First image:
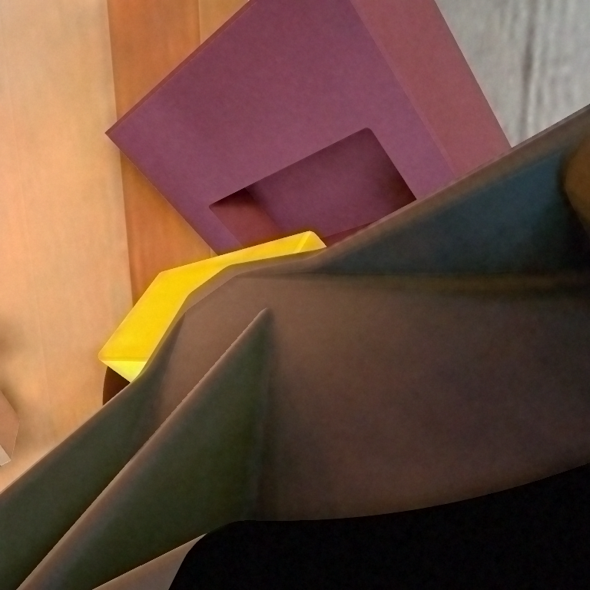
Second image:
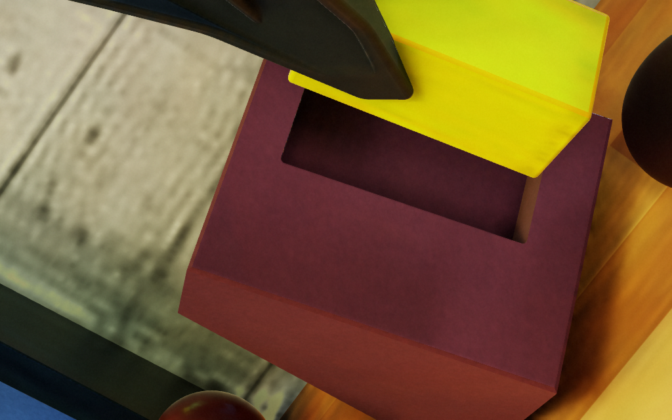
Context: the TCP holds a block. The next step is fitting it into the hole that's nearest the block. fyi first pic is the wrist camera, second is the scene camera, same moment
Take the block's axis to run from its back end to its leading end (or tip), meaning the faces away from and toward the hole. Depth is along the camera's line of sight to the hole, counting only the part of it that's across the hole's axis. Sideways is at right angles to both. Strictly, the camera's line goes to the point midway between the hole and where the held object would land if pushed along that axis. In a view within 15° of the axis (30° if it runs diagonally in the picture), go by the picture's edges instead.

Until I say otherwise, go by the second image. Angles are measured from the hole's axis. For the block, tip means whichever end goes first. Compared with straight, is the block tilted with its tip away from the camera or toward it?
It's tilted with its tip toward the camera.
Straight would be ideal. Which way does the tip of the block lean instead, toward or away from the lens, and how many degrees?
Toward the lens, 4.4°
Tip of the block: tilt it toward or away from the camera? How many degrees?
Away, 4.4°
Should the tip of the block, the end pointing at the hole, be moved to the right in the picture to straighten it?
Yes
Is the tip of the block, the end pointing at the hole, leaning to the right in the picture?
No
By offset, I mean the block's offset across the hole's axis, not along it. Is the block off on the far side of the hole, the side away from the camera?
No
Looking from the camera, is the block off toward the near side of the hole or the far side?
Near side
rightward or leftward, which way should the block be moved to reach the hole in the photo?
rightward
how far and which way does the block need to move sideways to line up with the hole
6 mm right
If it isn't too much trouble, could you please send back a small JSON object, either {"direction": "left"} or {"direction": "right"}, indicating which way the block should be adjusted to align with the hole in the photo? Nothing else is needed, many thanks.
{"direction": "right"}
